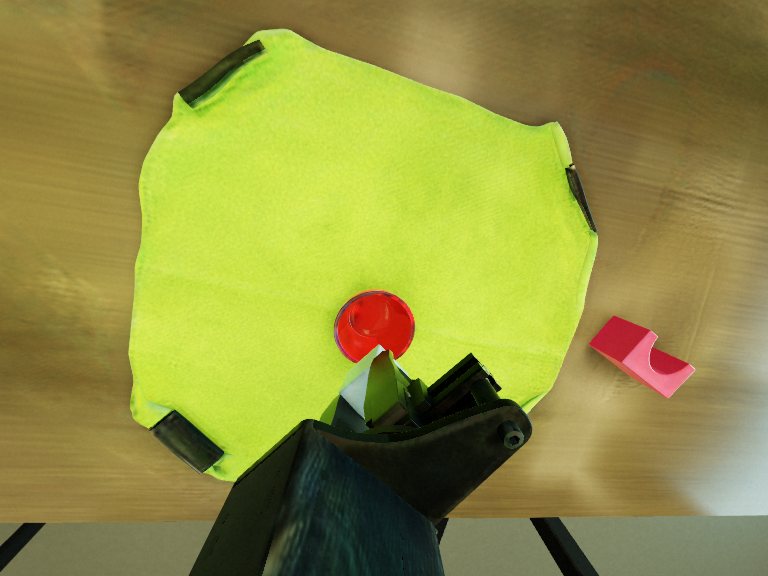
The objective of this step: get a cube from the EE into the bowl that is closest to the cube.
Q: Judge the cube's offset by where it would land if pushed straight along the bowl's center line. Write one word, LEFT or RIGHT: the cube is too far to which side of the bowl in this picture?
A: LEFT
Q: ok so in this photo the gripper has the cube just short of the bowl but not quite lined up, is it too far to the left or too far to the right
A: too far to the left
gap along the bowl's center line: 16 mm
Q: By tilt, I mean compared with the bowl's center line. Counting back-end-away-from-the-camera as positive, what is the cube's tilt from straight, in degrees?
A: -9 degrees
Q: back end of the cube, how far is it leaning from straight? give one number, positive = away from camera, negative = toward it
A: -9°
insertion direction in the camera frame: [-0.13, -0.27, 0.95]
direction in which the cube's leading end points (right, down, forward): [0.06, -0.15, 0.99]
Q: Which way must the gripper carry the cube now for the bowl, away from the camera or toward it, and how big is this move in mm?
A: Toward the camera, 17 mm.
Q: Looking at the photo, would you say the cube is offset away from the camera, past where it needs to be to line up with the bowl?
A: Yes
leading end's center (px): (377, 372)
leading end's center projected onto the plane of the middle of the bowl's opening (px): (374, 358)
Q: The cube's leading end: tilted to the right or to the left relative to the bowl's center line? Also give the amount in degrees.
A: 10° right
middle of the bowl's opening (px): (375, 330)
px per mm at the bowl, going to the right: 1.7
